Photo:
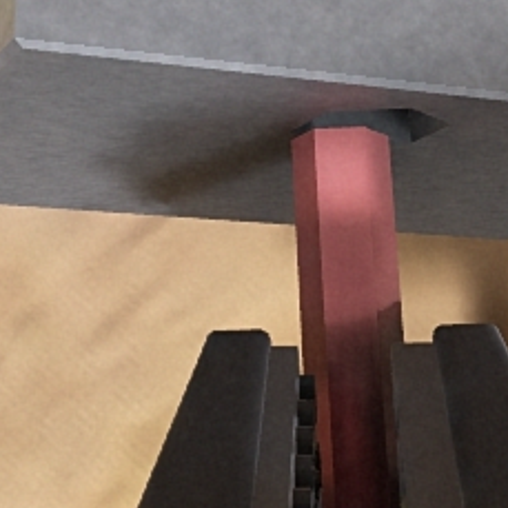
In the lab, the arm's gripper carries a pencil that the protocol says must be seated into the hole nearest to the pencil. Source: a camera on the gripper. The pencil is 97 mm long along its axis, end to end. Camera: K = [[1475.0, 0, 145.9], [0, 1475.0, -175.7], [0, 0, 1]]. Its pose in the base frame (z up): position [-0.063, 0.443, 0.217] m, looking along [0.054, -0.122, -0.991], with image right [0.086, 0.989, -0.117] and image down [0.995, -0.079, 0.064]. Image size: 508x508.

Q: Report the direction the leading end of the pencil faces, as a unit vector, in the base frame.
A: [-0.87, 0.01, -0.48]
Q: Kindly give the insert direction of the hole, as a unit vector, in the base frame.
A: [-0.87, 0.00, -0.50]
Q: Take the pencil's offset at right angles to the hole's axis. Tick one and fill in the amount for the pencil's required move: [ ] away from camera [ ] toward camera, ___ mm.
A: Away from camera, 2.3 mm
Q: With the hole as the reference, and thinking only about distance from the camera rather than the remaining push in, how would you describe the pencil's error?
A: Closer to the camera than the target
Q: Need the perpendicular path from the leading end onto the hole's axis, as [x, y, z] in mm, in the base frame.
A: [1.2, 2.5, -2.0]
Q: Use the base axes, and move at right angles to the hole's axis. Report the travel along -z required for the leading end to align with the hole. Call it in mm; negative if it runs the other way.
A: 2.0
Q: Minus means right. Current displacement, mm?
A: 2.5 mm
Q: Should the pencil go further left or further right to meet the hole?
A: right
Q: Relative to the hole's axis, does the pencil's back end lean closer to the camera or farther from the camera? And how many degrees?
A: farther, 1.0°
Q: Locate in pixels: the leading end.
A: (339, 138)
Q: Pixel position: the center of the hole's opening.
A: (370, 128)
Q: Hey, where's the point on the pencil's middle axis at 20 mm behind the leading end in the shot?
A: (356, 410)
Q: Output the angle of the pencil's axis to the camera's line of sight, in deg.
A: 76.6°
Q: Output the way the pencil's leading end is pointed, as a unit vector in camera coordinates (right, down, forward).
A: [-0.01, -0.90, 0.43]
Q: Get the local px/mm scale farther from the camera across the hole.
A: 3.2
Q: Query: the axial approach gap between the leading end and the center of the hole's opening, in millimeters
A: 1.3 mm
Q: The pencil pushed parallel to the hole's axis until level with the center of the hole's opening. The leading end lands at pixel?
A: (338, 122)
